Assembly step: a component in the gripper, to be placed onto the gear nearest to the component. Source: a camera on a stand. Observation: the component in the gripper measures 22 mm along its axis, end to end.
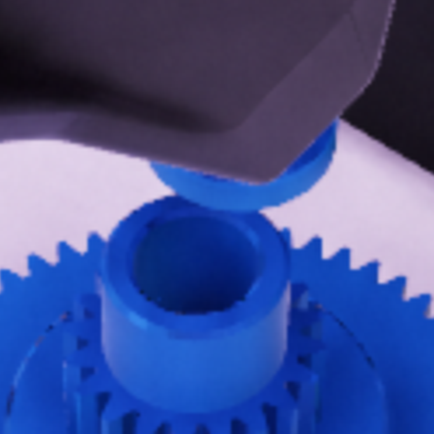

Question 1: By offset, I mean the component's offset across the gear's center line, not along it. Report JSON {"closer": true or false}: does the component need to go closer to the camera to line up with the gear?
{"closer": false}
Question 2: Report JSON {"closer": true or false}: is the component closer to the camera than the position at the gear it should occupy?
{"closer": true}
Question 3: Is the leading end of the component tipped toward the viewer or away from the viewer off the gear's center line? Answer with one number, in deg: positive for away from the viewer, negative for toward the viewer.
1.0
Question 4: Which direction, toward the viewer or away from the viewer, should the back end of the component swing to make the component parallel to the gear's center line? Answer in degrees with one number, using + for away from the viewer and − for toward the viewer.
1.0
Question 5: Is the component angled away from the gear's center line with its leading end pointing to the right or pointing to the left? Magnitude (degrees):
0.4 degrees left
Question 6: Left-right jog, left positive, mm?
3.1 mm
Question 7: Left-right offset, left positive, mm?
-3.1 mm
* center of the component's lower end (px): x=239, y=140
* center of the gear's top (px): x=196, y=260
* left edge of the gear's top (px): x=99, y=258
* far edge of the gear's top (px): x=198, y=187
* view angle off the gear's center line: 38.8 degrees
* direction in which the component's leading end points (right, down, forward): [-0.09, 0.67, 0.74]
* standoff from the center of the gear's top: 15.8 mm
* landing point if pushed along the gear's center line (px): x=234, y=272
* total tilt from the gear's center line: 1.1 degrees
